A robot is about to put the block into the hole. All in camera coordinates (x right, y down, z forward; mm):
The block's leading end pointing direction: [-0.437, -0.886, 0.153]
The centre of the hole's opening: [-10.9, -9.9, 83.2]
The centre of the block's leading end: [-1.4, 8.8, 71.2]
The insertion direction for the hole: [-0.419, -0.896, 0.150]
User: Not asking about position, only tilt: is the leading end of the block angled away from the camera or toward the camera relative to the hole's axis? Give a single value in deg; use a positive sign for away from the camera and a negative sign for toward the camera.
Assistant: 0

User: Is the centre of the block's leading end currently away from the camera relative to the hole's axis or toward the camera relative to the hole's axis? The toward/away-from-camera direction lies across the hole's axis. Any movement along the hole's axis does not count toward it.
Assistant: Toward

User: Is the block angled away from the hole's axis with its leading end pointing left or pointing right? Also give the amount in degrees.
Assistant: Left, 1°
